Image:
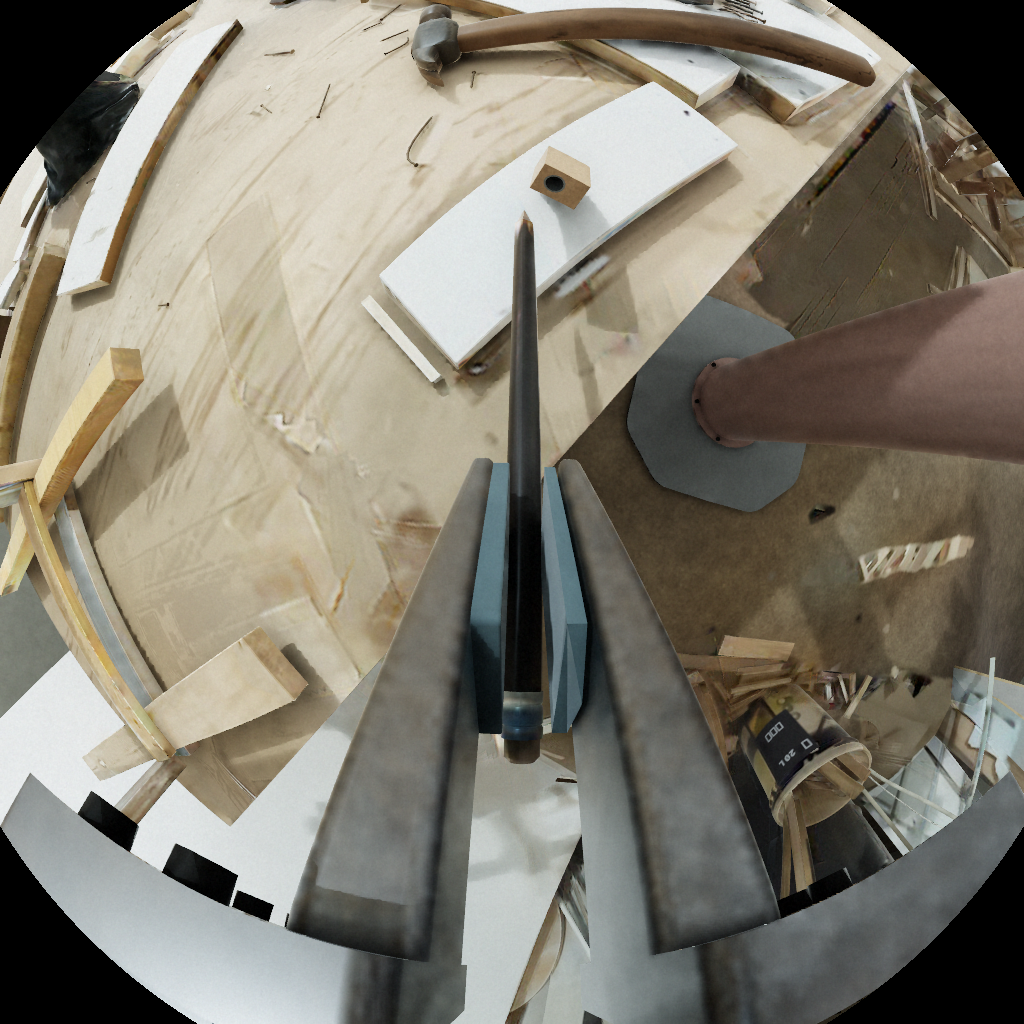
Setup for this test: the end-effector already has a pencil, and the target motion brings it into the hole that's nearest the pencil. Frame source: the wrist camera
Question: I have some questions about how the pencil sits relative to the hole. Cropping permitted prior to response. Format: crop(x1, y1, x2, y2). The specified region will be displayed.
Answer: crop(460, 150, 580, 270)
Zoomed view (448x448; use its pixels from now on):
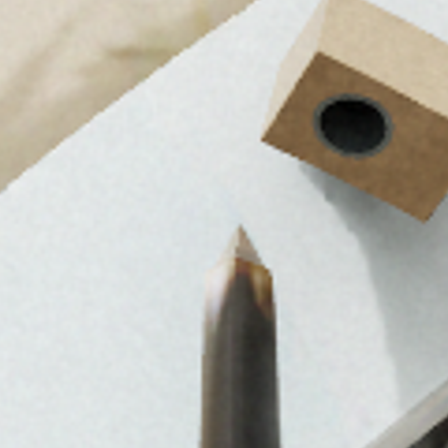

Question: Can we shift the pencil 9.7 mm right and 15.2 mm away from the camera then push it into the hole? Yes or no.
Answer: No. That move goes the wrong way. Tilt the pencil's back end 6° left, pivoting on its leading end. Shift the pencil 9.7 mm right and 15.2 mm towards the camera. Then push it straight in.

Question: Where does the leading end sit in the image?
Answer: (240, 227)

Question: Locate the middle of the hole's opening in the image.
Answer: (352, 126)

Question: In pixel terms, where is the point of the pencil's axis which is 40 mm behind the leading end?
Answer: (240, 401)

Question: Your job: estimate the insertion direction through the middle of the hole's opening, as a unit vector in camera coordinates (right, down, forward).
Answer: [0.12, -0.91, 0.39]

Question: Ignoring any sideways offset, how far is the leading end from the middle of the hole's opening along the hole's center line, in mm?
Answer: 1.1 mm

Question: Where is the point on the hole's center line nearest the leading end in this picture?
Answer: (352, 129)

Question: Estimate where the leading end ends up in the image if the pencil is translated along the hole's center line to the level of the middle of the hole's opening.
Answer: (241, 223)
